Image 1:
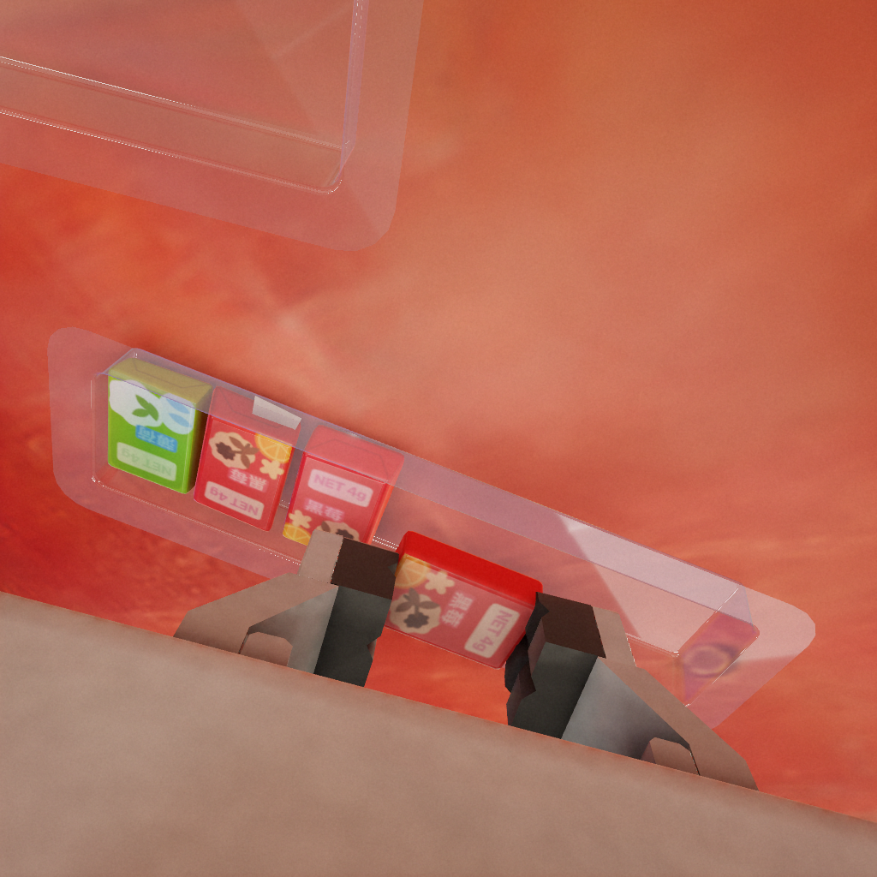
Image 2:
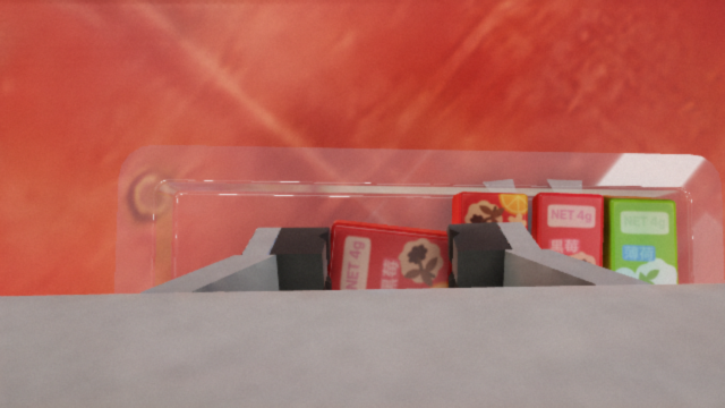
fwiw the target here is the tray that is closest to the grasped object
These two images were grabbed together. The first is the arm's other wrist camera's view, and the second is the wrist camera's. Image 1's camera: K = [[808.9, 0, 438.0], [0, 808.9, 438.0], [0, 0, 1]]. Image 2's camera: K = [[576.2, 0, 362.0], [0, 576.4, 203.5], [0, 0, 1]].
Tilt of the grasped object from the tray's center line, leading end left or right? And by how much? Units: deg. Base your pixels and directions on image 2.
right, 5 degrees
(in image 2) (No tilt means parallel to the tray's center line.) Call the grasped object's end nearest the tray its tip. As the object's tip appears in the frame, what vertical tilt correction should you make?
Tip tilted down
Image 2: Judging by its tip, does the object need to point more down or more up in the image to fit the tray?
down
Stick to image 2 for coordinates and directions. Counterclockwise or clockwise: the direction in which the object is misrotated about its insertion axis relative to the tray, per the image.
clockwise
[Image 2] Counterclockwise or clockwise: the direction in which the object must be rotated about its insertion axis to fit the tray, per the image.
counterclockwise
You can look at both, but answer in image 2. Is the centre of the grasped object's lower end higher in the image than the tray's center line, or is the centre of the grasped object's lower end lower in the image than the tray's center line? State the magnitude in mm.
lower, 3 mm
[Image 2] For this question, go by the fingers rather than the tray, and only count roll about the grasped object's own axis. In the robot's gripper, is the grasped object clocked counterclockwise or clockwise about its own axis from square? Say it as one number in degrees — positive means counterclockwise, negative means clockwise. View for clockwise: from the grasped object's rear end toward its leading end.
-7
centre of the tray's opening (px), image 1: [408, 552]
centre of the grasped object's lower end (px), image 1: [456, 587]
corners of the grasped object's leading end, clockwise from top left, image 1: [407, 525], [544, 580], [502, 643], [371, 593]
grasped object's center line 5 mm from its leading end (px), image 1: [454, 606]
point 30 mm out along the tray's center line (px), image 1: [359, 695]
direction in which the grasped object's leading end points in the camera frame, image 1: [0.08, -0.51, 0.86]
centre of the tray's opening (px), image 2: [429, 249]
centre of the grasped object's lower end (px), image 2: [389, 263]
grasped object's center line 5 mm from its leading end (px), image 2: [389, 268]
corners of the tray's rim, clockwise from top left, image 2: [156, 181], [689, 190], [691, 314], [152, 313]
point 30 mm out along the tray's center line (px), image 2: [460, 253]
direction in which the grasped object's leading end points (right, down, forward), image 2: [0.03, -0.13, 0.99]
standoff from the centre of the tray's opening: 6 mm
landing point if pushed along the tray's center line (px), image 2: [386, 261]
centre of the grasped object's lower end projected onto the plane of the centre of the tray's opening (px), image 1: [463, 562]
